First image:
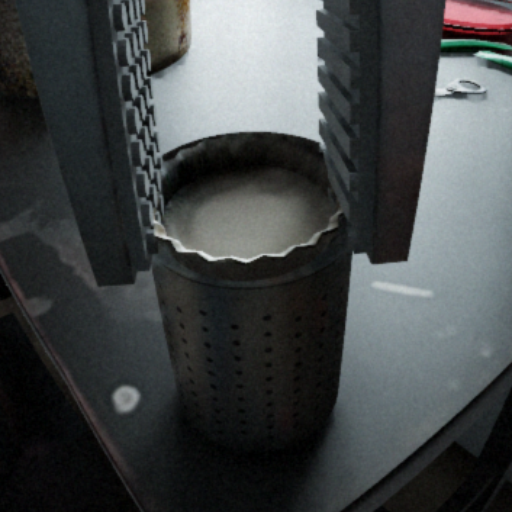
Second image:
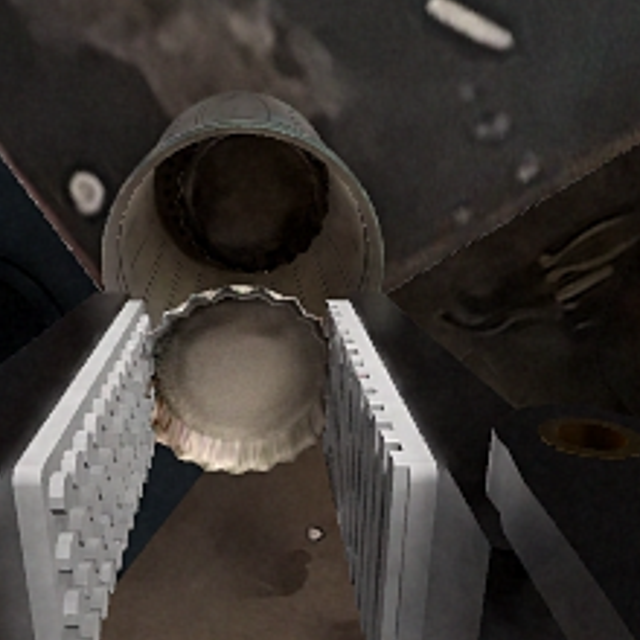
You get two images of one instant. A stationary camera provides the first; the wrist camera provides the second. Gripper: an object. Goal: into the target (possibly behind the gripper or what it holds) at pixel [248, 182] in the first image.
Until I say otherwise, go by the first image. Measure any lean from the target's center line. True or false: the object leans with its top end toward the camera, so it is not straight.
True
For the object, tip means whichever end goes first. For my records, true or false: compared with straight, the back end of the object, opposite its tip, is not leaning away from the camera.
True
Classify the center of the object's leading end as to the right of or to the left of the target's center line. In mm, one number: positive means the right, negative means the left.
-0.4
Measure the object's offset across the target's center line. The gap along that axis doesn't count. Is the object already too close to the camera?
Yes
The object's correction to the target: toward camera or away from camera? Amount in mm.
Away from camera, 13.1 mm.
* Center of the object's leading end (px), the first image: (247, 221)
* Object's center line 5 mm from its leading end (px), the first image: (245, 193)
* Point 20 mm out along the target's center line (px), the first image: (242, 65)
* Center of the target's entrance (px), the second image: (244, 273)
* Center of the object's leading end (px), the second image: (239, 366)
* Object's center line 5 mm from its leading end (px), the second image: (239, 385)
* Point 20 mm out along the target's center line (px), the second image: (245, 329)
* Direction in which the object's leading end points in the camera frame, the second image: [-0.03, -0.57, 0.82]
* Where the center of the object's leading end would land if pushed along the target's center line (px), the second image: (239, 362)
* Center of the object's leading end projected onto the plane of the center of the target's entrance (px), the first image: (247, 228)
